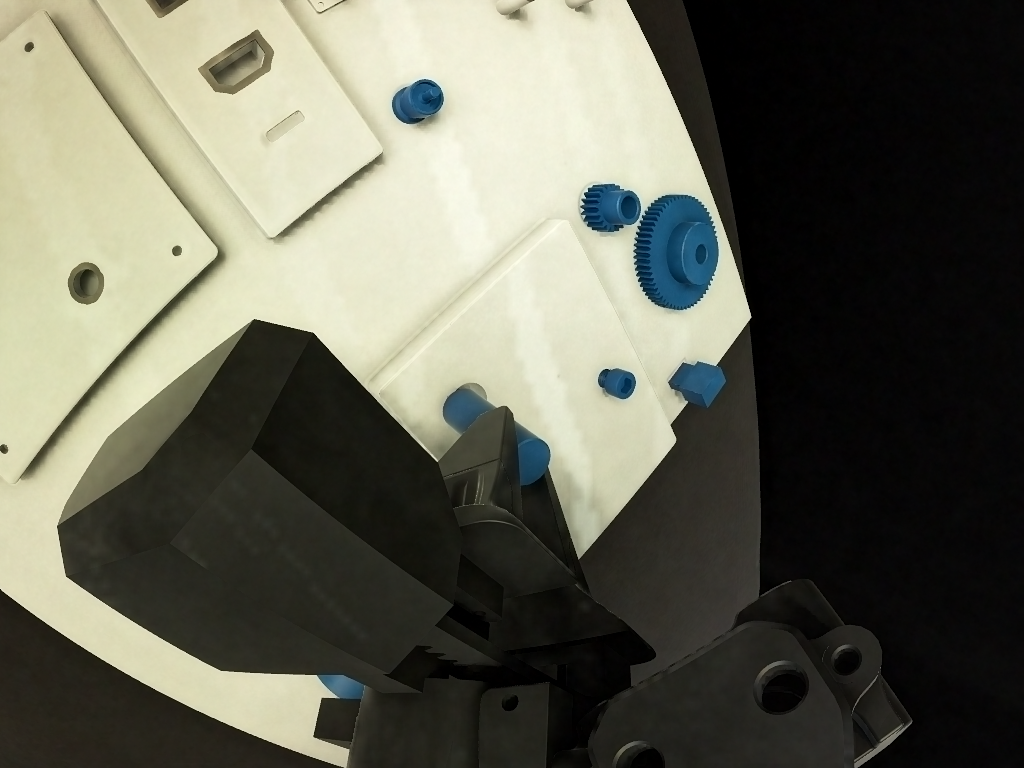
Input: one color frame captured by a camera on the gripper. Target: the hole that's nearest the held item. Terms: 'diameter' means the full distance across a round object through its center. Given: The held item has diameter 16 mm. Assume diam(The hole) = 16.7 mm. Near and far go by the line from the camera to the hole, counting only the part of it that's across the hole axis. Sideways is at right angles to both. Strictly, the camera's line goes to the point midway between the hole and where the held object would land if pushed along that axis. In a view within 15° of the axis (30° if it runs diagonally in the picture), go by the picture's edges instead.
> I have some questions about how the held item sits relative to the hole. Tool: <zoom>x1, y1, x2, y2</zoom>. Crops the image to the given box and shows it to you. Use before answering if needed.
<zoom>350, 300, 550, 500</zoom>
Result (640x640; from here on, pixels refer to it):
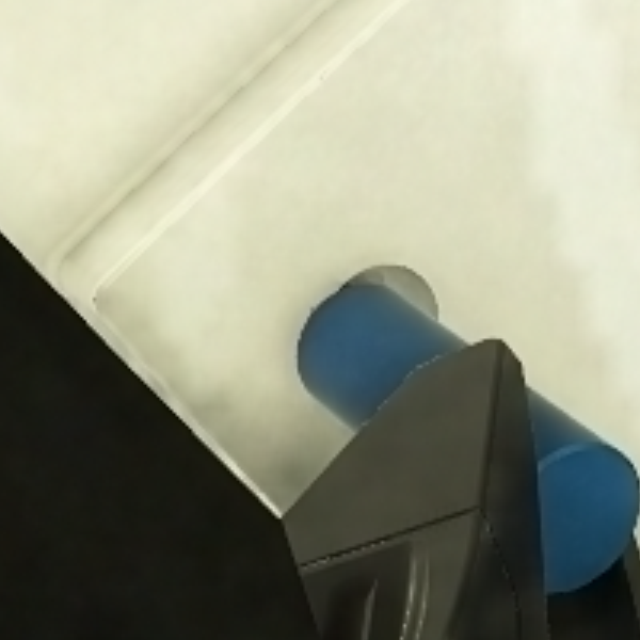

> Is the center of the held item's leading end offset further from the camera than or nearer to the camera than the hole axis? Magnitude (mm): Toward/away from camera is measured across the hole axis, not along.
Nearer, 5.1 mm

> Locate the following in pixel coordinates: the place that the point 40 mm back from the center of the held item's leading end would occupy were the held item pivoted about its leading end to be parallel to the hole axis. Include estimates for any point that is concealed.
[549, 457]

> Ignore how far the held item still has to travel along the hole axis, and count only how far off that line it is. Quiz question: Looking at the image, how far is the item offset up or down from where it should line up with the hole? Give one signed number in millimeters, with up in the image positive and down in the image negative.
-2.9 mm

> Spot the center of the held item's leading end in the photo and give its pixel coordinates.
[357, 346]

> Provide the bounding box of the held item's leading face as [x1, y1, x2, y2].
[294, 281, 417, 408]

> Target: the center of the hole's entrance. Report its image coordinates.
[381, 332]

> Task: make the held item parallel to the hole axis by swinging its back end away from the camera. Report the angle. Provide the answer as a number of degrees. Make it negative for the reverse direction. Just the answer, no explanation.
1

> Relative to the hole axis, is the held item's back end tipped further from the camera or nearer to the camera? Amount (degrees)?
Nearer, 1 deg

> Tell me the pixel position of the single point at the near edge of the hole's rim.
[330, 303]

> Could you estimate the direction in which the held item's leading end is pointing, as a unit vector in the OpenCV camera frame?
[-0.50, -0.30, 0.81]

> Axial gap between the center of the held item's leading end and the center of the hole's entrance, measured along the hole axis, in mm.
4.5 mm

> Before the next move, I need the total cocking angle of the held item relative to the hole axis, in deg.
5 deg
